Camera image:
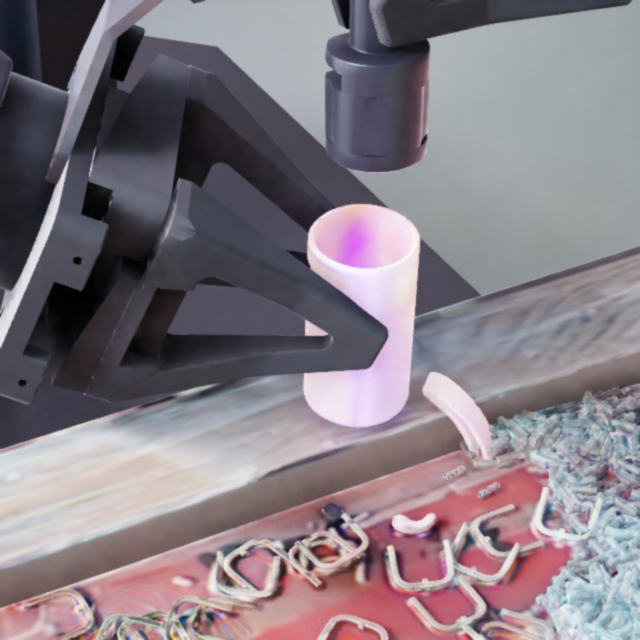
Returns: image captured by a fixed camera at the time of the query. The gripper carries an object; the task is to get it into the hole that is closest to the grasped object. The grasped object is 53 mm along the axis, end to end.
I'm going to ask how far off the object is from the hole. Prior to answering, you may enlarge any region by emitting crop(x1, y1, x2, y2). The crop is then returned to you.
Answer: crop(140, 0, 530, 390)
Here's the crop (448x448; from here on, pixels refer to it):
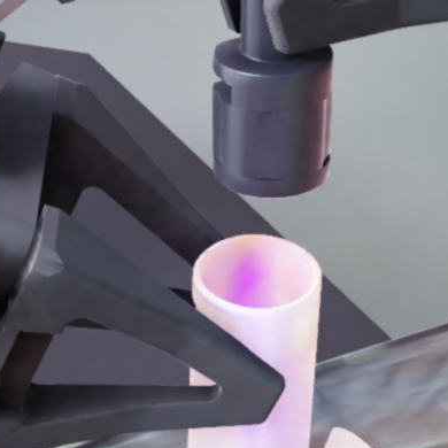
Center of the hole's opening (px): (257, 271)
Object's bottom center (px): (271, 173)
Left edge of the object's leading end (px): (212, 172)
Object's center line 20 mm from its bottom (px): (272, 95)
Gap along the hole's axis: 28.2 mm
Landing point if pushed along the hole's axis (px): (266, 269)
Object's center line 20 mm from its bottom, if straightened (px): (275, 101)
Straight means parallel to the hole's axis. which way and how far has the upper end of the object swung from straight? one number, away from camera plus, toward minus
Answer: +8°
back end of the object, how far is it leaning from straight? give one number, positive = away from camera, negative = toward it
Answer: +8°
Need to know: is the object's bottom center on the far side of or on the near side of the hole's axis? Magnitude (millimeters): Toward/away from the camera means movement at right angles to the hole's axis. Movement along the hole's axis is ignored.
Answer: 1.2 mm to the far side
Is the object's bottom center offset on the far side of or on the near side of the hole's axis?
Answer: Far side
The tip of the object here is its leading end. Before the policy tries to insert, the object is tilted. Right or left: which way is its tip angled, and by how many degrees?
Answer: Right, 2 degrees
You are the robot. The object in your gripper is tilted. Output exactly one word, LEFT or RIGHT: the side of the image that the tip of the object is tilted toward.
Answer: RIGHT
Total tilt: 8°
